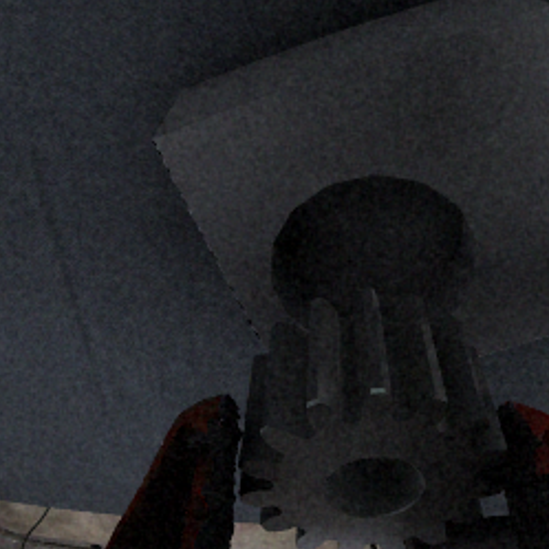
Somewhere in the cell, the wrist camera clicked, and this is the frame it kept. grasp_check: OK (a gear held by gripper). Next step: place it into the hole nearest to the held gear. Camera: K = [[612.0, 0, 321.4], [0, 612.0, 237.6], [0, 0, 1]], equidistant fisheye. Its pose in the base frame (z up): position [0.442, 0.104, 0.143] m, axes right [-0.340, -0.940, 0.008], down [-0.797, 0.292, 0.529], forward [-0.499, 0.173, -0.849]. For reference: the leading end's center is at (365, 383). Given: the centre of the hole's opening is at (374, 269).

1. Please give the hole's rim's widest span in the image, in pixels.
208 px
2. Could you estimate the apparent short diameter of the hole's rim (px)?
170 px
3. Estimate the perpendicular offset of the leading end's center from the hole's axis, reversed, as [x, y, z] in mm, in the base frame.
[2.8, -5.1, 0.0]
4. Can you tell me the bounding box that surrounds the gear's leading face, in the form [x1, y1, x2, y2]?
[252, 286, 477, 457]
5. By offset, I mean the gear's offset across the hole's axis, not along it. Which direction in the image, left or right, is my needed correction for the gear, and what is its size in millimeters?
Right, 4.4 mm
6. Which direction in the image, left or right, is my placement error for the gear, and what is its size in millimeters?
Left, 4.4 mm
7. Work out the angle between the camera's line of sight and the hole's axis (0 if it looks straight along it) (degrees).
35°
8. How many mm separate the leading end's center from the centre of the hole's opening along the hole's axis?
30.5 mm
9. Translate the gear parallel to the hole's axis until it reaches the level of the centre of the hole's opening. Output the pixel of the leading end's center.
(356, 285)
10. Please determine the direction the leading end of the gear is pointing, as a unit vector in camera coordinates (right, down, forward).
[0.00, -0.47, 0.88]
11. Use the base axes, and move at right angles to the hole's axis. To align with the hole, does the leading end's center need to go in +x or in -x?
+x
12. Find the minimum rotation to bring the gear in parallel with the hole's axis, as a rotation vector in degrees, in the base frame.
[-1, -4, 0]
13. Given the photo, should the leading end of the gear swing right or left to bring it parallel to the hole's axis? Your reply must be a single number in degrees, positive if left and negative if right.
0
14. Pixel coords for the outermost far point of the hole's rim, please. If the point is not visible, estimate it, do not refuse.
(382, 346)
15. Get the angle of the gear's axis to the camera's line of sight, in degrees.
42°
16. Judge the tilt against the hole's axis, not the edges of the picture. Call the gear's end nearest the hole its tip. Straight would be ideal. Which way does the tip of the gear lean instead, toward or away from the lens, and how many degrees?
Away from the lens, 4°
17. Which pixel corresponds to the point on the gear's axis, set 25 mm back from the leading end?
(374, 488)
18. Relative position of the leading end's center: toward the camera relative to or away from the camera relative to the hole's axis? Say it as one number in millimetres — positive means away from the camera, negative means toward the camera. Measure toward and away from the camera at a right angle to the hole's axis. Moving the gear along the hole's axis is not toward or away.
3.8
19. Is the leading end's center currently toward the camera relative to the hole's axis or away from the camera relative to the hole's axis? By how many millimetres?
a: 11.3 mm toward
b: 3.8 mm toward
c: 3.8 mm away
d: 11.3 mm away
c
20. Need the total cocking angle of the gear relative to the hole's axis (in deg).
4°
